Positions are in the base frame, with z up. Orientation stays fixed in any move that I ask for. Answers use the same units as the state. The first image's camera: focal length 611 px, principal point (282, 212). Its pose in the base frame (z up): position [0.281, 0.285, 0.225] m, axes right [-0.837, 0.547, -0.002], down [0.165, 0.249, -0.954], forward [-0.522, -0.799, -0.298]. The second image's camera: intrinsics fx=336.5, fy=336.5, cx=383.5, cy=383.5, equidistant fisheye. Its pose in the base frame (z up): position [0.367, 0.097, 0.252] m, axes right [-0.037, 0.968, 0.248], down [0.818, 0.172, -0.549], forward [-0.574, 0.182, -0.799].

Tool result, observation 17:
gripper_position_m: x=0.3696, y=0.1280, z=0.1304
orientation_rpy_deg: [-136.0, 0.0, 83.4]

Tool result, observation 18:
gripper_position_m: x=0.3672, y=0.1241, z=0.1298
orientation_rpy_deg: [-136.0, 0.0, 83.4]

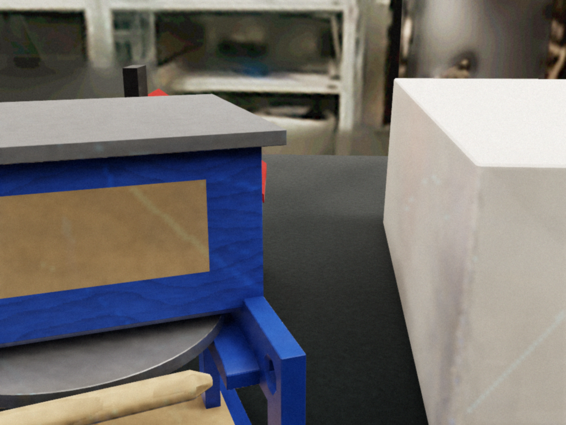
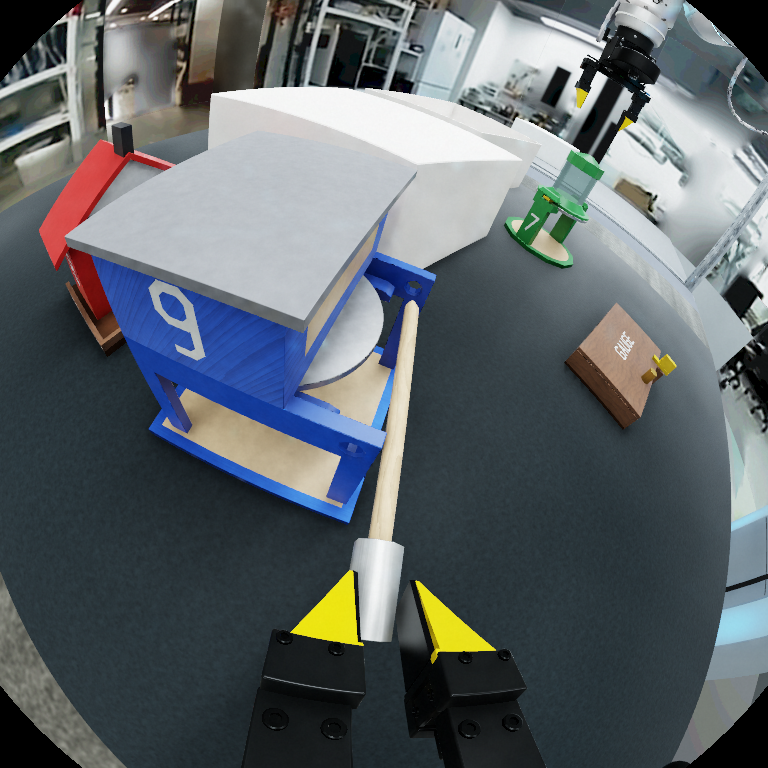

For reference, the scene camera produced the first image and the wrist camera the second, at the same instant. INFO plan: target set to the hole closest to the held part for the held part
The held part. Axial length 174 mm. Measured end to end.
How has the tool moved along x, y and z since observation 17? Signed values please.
x=-0.0024, y=-0.0039, z=-0.0006

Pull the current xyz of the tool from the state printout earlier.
x=0.3672, y=0.1241, z=0.1298

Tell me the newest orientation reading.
[-136.0, 0.0, 83.4]
